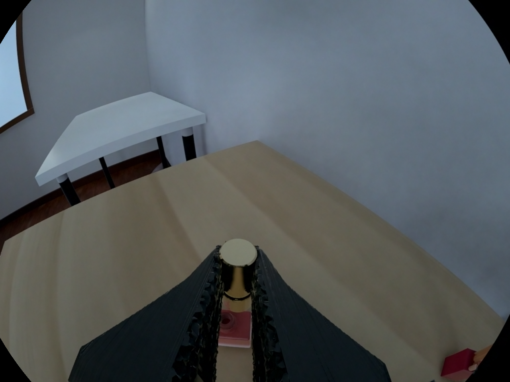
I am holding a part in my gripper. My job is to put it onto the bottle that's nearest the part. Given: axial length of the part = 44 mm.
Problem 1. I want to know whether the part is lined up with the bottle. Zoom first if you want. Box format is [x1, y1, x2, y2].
[200, 250, 300, 350]
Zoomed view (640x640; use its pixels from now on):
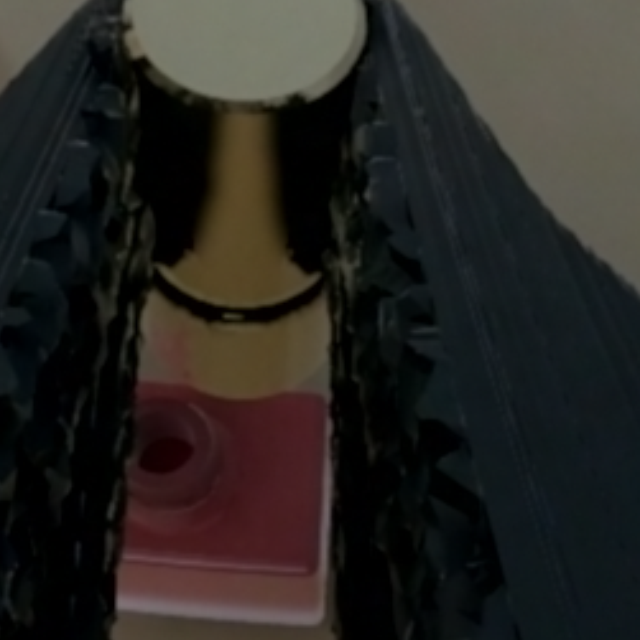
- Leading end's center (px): (241, 311)
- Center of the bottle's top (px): (160, 442)
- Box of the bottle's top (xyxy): [107, 395, 212, 490]
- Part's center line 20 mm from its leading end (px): (242, 200)
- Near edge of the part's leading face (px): (267, 396)
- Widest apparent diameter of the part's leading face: 197 px
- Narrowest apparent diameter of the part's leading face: 168 px
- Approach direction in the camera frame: [-0.01, 0.79, 0.61]
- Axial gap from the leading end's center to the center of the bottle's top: 17.8 mm
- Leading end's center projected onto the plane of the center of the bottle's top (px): (251, 376)
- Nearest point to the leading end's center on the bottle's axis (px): (136, 386)

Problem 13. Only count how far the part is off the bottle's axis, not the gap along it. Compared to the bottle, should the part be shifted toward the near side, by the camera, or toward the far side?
Toward the near side, 4.8 mm.

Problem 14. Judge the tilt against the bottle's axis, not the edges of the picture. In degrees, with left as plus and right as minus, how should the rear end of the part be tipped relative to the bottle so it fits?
+4°

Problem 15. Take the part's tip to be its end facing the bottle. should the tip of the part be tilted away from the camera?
yes
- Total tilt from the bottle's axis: 5 deg
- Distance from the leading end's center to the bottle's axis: 11.5 mm
